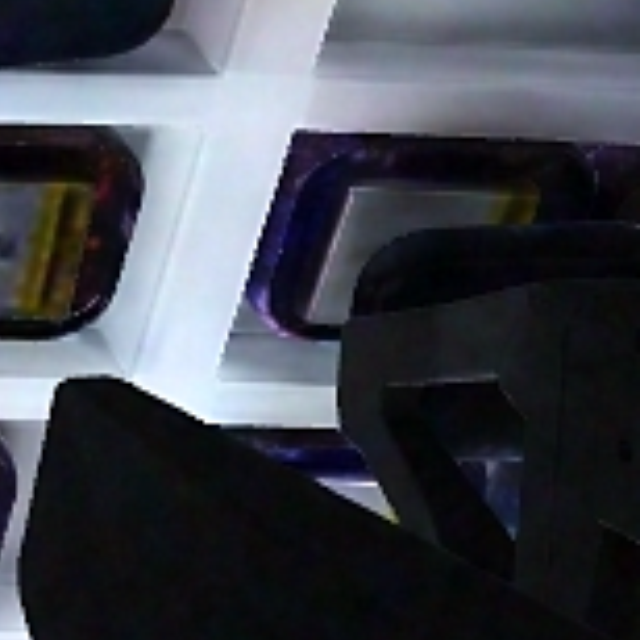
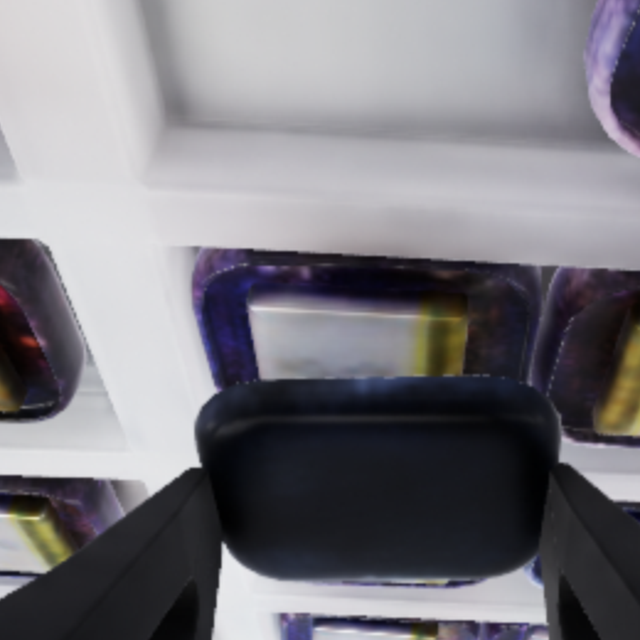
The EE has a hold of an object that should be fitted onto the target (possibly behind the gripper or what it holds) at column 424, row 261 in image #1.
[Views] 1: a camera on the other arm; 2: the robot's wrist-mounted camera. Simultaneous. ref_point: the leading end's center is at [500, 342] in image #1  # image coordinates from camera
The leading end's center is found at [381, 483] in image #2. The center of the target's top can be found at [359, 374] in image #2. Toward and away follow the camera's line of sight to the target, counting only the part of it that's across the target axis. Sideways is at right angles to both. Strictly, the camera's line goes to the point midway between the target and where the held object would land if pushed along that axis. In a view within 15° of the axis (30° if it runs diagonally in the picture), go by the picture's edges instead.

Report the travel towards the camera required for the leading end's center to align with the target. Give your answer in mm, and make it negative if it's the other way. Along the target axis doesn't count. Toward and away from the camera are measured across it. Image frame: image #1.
5.0
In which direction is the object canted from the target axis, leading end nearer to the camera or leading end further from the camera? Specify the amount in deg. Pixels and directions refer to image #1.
6° further
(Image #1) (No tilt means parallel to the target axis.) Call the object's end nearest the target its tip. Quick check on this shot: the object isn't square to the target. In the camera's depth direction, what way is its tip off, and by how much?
Away from the camera, 6°
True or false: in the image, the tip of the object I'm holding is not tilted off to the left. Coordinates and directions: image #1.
False
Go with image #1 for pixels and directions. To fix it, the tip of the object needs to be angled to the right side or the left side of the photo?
It needs to be angled to the right side.
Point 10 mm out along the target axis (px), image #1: [459, 301]
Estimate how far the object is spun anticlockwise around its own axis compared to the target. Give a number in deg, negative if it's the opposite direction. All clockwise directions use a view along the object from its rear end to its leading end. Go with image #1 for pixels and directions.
4
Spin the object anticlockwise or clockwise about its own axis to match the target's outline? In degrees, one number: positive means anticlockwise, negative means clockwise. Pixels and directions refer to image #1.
-4
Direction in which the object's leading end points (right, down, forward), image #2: [0.00, -0.66, 0.75]
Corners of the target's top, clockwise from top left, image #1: [353, 186], [548, 192], [492, 334], [304, 328]
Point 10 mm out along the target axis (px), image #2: [354, 434]
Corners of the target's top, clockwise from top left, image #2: [243, 306], [470, 316], [456, 432], [265, 424]
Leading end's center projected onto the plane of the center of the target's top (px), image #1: [444, 278]
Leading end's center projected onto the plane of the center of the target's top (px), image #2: [387, 389]
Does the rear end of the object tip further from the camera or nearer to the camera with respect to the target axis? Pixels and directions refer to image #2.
Nearer
